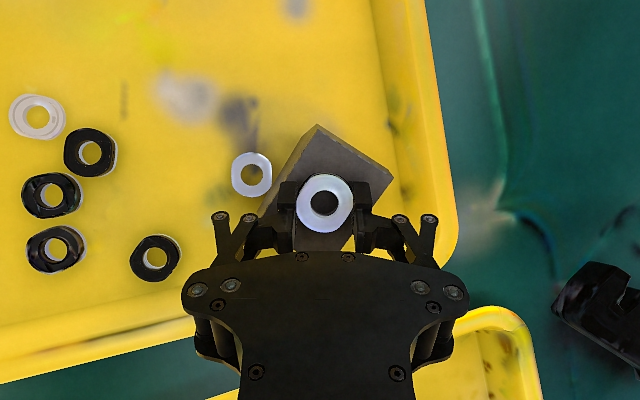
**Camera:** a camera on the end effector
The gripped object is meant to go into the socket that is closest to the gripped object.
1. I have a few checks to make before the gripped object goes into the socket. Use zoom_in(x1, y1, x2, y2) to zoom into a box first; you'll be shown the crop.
zoom_in(260, 120, 400, 260)
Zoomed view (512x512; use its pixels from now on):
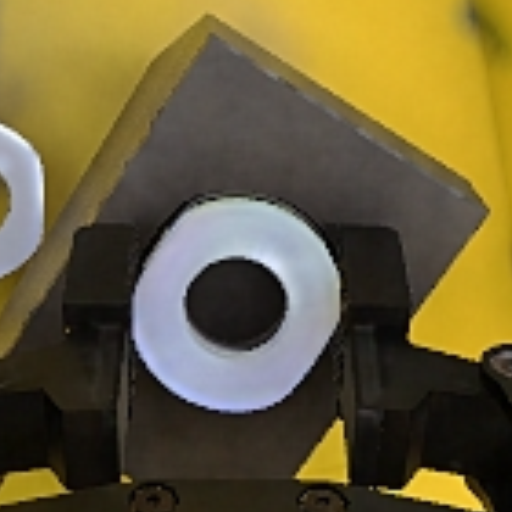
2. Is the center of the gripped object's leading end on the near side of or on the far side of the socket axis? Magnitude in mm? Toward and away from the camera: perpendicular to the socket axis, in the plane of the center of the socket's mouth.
near side, 2 mm
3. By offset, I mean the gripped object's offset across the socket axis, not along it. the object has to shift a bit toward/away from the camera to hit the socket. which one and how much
away, 2 mm
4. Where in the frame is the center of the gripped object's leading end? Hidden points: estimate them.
[235, 292]
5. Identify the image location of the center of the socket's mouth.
[234, 297]
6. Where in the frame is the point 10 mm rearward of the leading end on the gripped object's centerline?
[236, 309]
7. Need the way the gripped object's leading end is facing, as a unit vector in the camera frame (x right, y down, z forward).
[0.00, -0.22, 0.98]
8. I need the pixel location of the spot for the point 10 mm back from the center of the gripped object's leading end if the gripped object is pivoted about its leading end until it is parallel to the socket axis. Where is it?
[238, 320]
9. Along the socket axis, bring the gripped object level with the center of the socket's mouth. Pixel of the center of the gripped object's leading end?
[234, 283]
